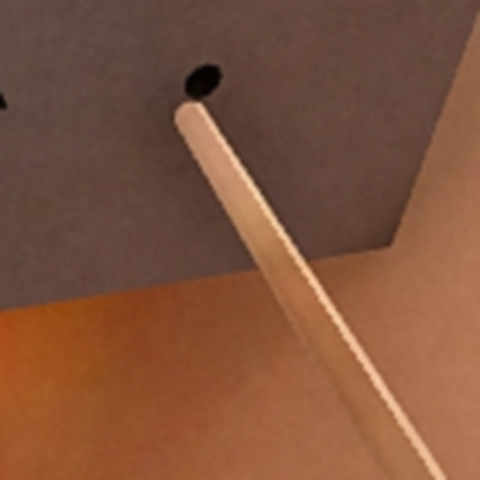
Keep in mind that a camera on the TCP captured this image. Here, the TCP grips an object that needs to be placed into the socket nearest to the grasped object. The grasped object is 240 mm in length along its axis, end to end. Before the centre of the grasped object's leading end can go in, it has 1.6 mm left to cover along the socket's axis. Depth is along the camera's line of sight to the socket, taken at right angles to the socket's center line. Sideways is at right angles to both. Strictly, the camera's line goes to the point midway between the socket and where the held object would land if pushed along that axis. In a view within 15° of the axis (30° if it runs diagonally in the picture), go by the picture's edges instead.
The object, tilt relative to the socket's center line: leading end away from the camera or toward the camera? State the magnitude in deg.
away, 12 degrees
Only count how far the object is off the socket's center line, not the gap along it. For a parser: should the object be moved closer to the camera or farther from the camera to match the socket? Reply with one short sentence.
It should be moved closer to the camera.
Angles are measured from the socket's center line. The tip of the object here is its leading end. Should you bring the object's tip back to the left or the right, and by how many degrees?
The left, 2°
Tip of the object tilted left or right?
Right
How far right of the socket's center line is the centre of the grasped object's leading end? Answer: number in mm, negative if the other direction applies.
-4
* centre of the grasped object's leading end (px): [190, 116]
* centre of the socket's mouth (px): [203, 81]
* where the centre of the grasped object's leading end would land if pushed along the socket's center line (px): [183, 107]
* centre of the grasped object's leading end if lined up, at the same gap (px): [209, 90]
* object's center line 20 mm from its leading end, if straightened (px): [287, 253]
